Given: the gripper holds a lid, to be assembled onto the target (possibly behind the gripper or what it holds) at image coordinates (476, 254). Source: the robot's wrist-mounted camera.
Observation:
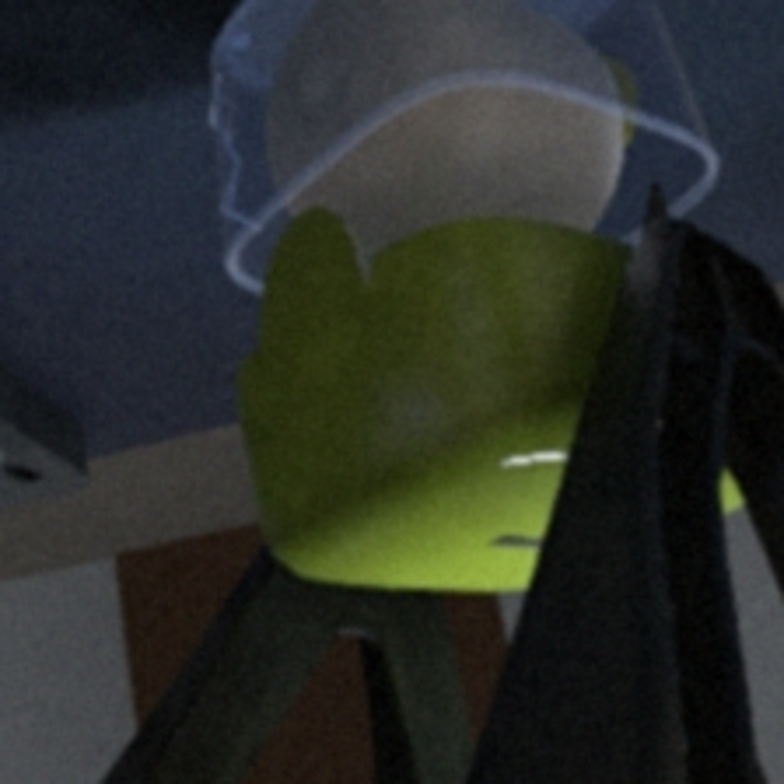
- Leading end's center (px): (477, 261)
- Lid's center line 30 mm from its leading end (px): (530, 535)
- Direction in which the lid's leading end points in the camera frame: [-0.16, -0.88, 0.44]
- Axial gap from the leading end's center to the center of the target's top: 3 mm
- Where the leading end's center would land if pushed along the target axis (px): (472, 238)
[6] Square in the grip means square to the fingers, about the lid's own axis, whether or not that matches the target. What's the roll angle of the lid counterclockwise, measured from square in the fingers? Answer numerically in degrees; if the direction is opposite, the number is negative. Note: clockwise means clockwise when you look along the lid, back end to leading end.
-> 1
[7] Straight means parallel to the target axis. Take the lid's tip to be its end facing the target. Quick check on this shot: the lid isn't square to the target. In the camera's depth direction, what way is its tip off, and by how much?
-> Away from the camera, 2°
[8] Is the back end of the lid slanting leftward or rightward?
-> It slants leftward.
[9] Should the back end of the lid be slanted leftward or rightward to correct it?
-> It should be slanted rightward.
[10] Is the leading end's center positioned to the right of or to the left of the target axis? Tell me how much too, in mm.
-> 0 mm
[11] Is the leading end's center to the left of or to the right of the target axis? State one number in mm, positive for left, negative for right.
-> 0
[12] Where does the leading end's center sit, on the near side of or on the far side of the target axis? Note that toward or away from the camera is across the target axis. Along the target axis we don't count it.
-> Near side
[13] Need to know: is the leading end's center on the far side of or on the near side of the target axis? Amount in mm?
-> Near side, 4 mm
